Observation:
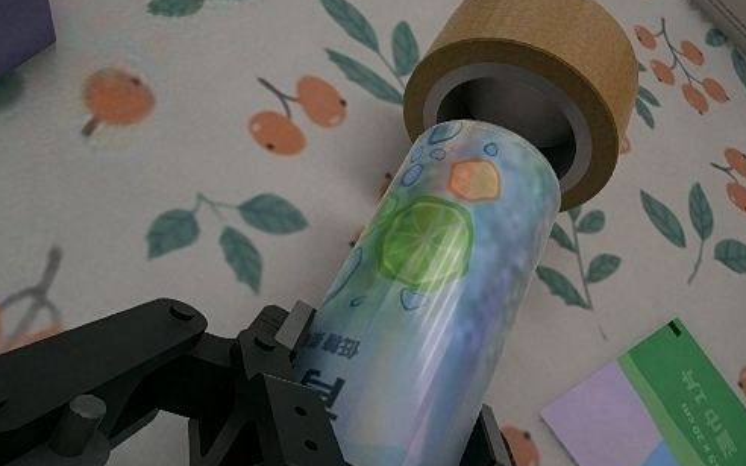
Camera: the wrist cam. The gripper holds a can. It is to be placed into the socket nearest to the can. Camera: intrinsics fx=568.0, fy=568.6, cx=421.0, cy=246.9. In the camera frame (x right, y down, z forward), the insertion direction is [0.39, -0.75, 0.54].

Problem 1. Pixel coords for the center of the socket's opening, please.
(503,139)

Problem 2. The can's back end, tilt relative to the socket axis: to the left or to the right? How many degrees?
0°

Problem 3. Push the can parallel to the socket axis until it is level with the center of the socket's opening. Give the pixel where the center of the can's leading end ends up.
(511,123)

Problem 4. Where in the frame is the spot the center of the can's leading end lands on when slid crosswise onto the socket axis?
(481,185)

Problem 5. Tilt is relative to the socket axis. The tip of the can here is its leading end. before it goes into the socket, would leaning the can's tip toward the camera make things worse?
yes

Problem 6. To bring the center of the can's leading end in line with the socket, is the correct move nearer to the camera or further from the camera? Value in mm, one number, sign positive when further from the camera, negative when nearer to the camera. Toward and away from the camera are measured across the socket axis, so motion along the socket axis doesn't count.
9.2

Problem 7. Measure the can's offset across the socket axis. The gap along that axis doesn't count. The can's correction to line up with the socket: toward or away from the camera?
Away

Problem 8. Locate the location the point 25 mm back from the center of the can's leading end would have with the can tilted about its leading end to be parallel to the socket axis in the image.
(464,221)

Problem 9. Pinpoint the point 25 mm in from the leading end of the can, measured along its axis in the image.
(462,225)

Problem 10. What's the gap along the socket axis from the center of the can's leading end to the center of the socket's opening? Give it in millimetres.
26.3 mm

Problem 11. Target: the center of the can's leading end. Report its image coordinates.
(489,170)

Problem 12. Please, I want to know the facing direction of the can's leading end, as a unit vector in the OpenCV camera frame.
[0.41, -0.80, 0.44]

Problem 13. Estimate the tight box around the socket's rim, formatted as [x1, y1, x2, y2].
[436, 77, 575, 191]
